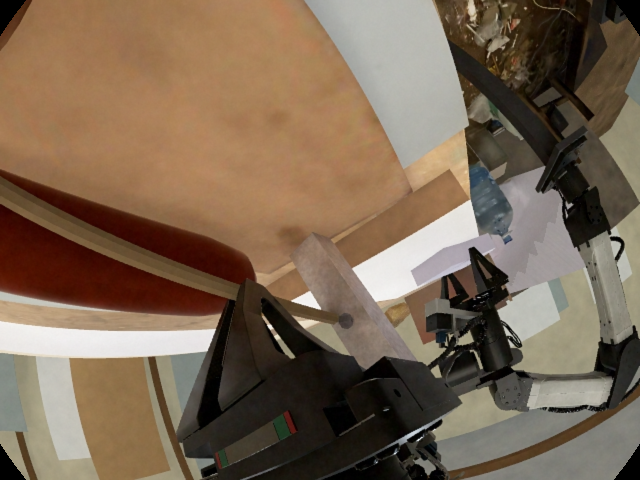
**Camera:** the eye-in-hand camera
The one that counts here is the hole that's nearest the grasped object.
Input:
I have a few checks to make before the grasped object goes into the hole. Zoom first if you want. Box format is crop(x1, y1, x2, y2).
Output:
crop(300, 280, 400, 380)
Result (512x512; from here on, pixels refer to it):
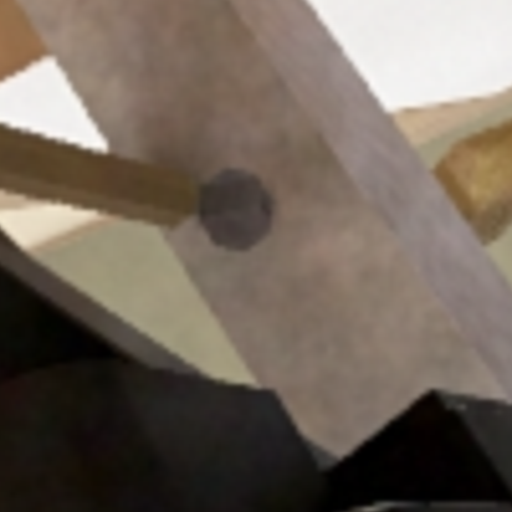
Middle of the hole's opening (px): [235, 209]
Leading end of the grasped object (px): [171, 199]
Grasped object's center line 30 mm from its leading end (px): [51, 170]
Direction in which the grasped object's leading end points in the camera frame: [0.58, 0.37, 0.73]
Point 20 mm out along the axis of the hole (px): [167, 223]
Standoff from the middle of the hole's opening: 1.9 mm
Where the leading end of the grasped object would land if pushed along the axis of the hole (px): [177, 198]
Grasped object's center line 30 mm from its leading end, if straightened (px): [58, 217]

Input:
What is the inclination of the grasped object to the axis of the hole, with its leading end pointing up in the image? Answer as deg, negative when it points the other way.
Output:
-13

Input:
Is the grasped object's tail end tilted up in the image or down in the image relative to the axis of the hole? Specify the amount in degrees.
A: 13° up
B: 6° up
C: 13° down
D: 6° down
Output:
A

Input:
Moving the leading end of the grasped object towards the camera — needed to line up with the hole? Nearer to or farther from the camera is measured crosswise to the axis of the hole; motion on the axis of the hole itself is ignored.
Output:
Yes
